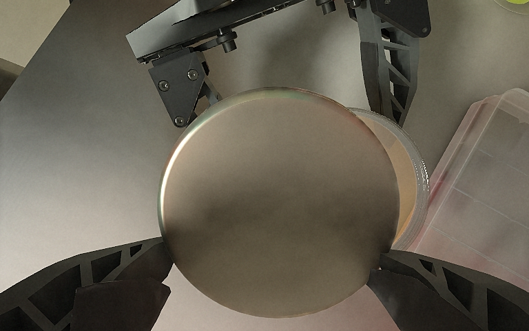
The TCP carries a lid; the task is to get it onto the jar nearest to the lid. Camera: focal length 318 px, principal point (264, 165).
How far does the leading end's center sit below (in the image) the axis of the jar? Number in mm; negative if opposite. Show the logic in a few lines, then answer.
Leading end at (276, 205), jar at (345, 191)
Gap along the axis ≈ 38.2 mm
Pushed straight on, it lands at (276, 195)
Its miss has a component of 4.6 px down in the image
Scale that way ≈ 2.08 px/mm
Offset = 4.6 / 2.08 = 2.2 mm
So: 2.2
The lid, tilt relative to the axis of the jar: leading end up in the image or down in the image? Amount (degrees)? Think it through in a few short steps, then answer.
Leading end at (276, 205)
10 mm back along its center line: (277, 216)
If it were straight, that would be at (276, 208)
The difference has a component of 7.3 px down in the image
At about 3.02 px/mm, that's 7.3 / 3.02 = 2.4 mm
Its rear end leans asin(2.4 / 10) = 14° that way, so its leading end points up in the image
So: Up, 14°
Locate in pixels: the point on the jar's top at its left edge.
(259, 190)
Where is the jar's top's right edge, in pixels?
(432, 191)
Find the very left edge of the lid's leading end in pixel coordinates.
(162, 205)
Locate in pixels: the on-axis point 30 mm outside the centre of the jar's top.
(361, 197)
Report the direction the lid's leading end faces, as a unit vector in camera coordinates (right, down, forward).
[0.03, -0.24, 0.97]
